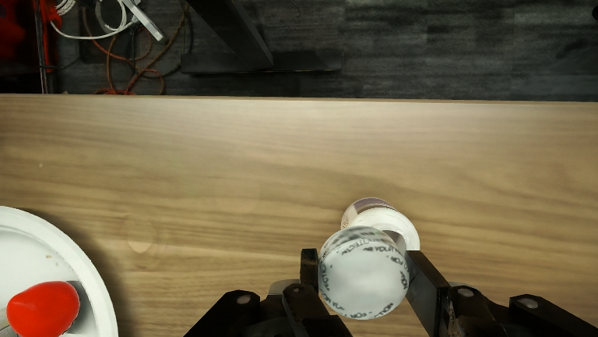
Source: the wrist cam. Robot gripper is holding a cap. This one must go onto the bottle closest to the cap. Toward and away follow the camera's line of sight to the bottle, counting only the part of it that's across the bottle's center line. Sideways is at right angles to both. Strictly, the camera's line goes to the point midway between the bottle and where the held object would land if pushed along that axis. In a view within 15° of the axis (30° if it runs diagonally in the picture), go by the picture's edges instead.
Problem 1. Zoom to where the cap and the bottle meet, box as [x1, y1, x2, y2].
[250, 157, 430, 337]
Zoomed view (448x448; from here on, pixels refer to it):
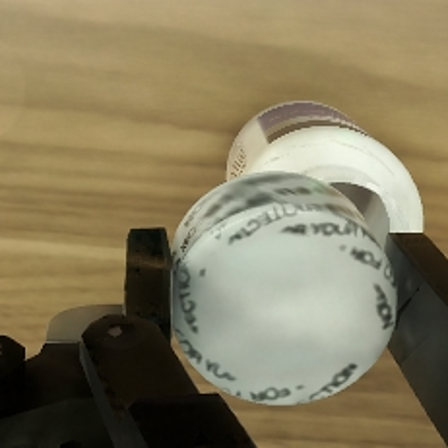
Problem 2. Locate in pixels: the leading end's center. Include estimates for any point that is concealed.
[270, 261]
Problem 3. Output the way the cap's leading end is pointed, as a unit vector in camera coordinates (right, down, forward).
[0.01, -0.25, 0.97]
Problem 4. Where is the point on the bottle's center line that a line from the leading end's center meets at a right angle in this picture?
[364, 285]
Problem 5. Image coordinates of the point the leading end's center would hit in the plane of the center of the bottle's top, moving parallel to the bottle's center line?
[260, 224]
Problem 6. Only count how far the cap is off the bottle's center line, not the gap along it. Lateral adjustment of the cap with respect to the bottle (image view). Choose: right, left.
Right
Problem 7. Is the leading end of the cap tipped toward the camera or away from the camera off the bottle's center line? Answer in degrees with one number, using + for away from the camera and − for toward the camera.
-13
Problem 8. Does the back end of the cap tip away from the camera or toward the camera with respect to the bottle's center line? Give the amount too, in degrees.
Away, 13°
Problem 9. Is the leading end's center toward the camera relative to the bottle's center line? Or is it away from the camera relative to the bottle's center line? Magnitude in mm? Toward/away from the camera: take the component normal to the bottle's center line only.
Toward, 10.7 mm
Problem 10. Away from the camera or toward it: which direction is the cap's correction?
Away from the camera.
